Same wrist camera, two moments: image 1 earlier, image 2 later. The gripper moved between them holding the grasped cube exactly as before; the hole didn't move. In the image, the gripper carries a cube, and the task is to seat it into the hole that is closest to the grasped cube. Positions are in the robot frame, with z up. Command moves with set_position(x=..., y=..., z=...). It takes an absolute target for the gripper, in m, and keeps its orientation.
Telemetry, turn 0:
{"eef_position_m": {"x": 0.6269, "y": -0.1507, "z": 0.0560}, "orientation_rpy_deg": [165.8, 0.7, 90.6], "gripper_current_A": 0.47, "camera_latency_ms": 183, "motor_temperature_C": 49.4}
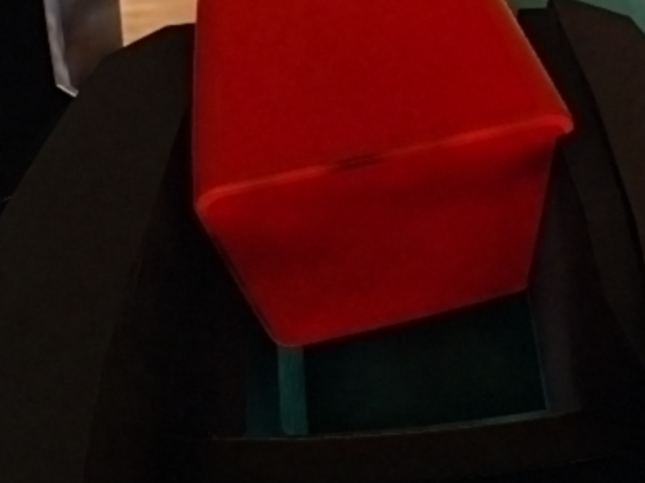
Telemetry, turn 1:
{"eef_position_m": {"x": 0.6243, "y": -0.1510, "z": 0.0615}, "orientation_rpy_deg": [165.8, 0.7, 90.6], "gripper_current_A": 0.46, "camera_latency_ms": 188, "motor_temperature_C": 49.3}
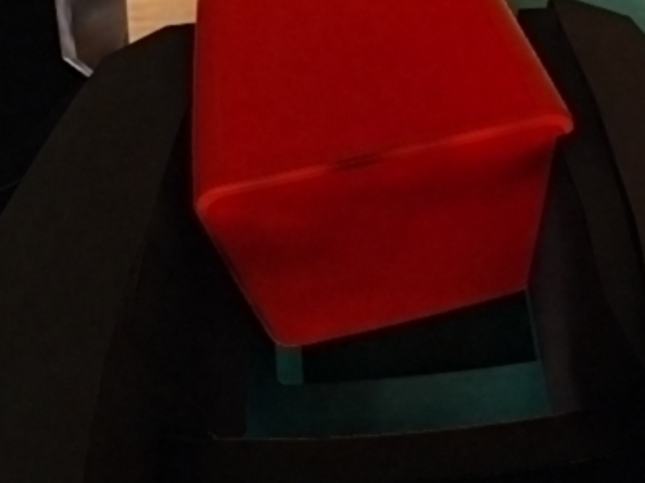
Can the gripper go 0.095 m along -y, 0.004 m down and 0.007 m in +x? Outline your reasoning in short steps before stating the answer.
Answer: Now at {"x": 0.6243, "y": -0.1510, "z": 0.0615}
Move by {"x": 0.0070, "y": -0.0950, "z": -0.0040}
x: 0.6243 + 0.0070 = 0.6313
y: -0.1510 - 0.0950 = -0.2460
z: 0.0615 - 0.0040 = 0.0575
Answer: set_position(x=0.6313, y=-0.2460, z=0.0575)
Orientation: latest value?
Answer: [165.8, 0.7, 90.6]
